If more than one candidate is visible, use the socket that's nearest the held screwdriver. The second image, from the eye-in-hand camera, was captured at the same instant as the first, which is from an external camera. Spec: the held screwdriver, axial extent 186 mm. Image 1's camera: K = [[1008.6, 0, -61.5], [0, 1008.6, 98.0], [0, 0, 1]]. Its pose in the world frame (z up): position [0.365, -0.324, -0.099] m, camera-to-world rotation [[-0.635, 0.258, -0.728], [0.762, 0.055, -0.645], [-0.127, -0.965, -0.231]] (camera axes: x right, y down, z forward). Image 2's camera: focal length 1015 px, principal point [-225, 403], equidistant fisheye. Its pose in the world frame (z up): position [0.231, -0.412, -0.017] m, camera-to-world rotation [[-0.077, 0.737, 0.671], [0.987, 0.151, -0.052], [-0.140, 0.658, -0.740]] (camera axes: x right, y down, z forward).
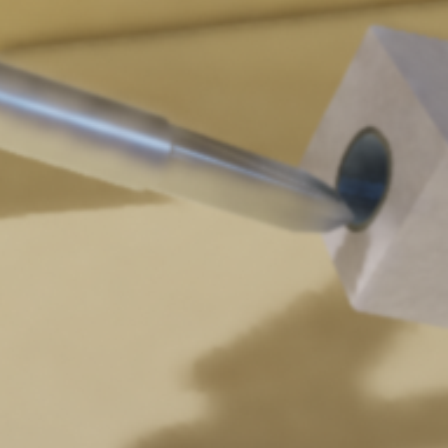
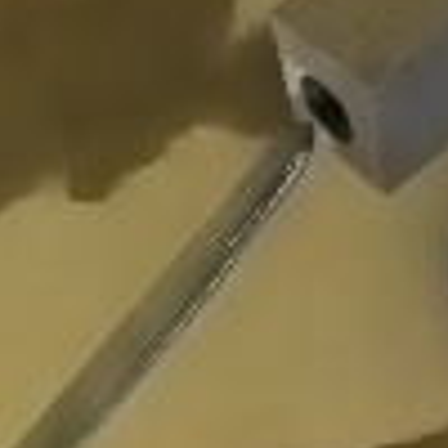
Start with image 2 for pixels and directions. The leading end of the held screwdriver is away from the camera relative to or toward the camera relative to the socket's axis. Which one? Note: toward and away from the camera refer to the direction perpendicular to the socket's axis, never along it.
away

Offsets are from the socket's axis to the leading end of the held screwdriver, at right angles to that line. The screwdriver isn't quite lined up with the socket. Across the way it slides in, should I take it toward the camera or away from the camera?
toward

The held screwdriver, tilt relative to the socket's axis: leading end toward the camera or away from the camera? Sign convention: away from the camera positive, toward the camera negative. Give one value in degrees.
1

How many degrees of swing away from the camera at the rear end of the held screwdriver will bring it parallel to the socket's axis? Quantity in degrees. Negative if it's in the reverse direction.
1

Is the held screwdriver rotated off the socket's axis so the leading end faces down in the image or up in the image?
up

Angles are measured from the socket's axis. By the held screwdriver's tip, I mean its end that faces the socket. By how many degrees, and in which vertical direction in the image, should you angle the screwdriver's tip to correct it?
14° down
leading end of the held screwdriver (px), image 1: [350, 217]
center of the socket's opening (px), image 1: [362, 179]
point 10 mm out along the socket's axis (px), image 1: [261, 158]
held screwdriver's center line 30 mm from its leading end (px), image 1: [65, 125]
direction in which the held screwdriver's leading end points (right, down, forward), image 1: [0.91, 0.29, 0.29]
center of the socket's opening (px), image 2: [326, 109]
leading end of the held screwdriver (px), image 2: [312, 124]
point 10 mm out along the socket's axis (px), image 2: [270, 152]
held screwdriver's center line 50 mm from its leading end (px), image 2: [76, 414]
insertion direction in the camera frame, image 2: [0.79, -0.58, -0.21]
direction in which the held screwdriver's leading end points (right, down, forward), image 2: [0.64, -0.75, -0.17]
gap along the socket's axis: 1.3 mm
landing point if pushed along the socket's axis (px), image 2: [319, 118]
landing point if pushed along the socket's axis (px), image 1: [363, 219]

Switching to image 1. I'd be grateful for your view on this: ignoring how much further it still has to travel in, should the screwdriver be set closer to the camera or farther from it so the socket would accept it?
farther

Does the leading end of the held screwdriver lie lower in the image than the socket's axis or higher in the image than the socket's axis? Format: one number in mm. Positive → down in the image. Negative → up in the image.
3.7
